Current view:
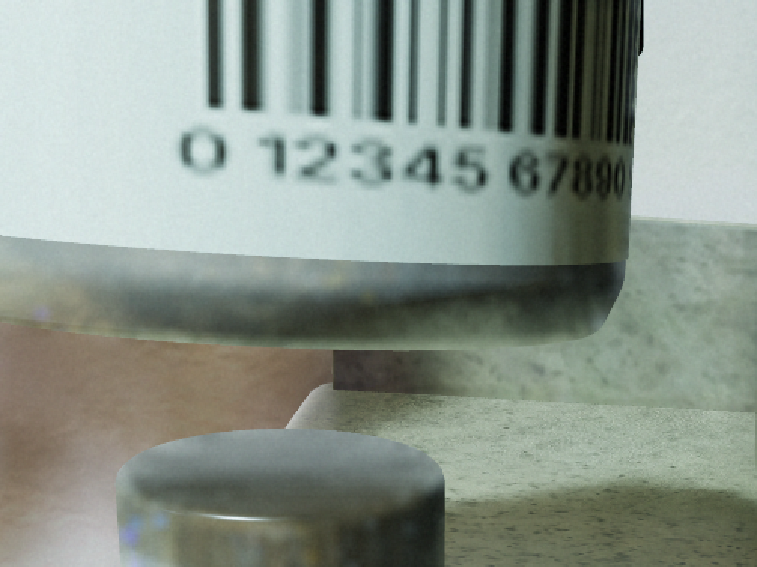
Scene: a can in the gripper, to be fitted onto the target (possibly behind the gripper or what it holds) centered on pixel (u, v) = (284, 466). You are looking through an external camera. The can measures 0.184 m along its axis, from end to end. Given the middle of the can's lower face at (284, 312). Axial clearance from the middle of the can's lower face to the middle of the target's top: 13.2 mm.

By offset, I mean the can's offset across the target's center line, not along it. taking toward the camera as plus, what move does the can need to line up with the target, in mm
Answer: -2.6 mm
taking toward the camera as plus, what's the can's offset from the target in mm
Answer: +2.6 mm
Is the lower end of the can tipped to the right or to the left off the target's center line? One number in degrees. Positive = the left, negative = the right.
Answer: 1
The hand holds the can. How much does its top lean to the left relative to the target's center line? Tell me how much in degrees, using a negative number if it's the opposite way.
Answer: -1
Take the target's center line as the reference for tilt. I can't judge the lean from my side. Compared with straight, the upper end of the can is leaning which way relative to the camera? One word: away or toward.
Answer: away
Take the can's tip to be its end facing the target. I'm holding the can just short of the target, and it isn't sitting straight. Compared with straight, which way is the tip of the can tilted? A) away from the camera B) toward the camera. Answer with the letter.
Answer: B
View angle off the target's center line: 73°
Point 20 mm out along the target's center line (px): (278, 220)
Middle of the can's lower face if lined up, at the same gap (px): (280, 306)
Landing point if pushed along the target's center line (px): (287, 475)
